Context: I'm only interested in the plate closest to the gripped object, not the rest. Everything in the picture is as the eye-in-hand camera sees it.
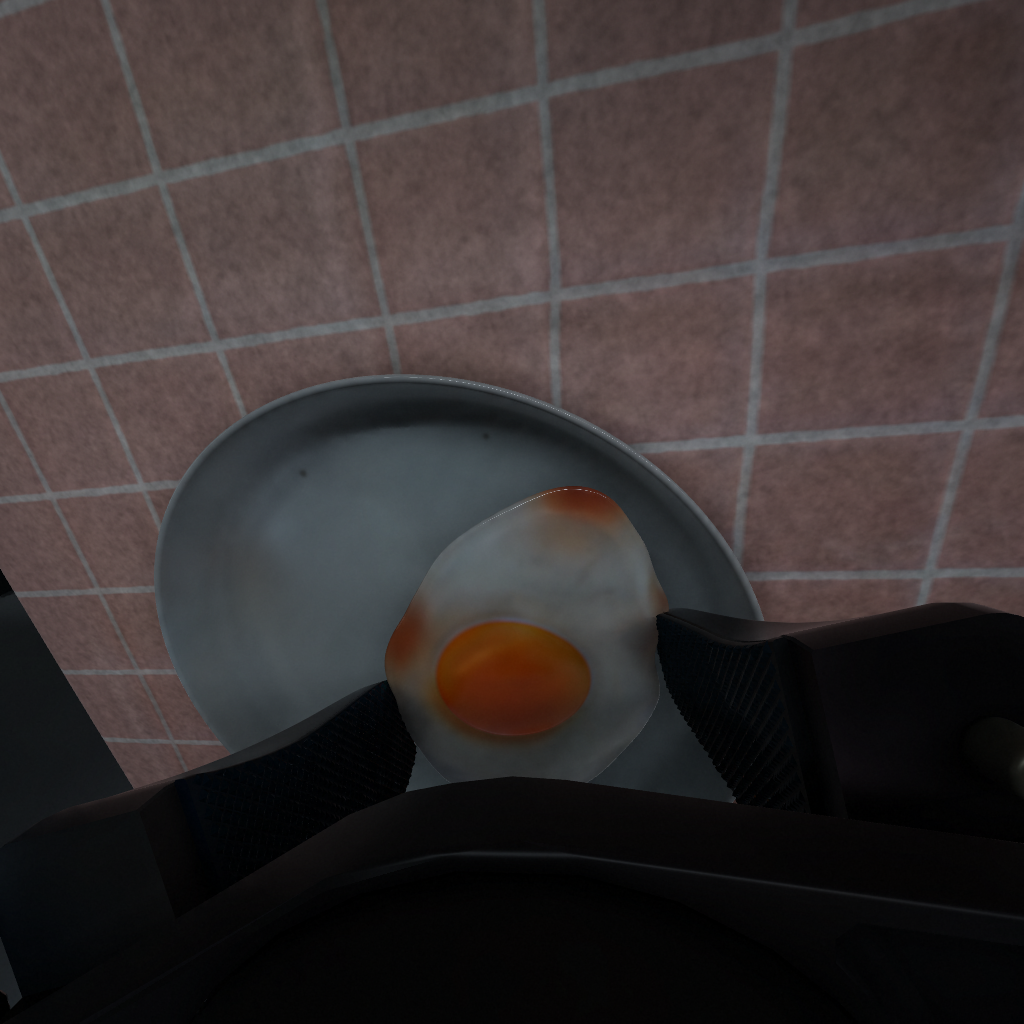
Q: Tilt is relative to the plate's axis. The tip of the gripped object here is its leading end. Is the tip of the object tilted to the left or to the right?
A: The tip is tilted to the left.

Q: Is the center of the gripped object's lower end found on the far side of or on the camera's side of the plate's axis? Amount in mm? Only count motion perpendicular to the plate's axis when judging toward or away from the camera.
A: 27.6 mm to the camera's side

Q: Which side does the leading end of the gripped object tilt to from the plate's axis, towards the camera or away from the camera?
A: away

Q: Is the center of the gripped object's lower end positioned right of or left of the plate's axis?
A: right

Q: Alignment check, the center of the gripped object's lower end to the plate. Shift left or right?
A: left
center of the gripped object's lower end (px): [529, 670]
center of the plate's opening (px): [436, 692]
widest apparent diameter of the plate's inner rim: 626 px
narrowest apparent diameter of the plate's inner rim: 470 px
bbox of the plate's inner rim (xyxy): [162, 384, 762, 882]
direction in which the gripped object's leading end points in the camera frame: [-0.05, -0.38, 0.92]
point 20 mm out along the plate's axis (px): [411, 750]
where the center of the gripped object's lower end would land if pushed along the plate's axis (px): [534, 647]
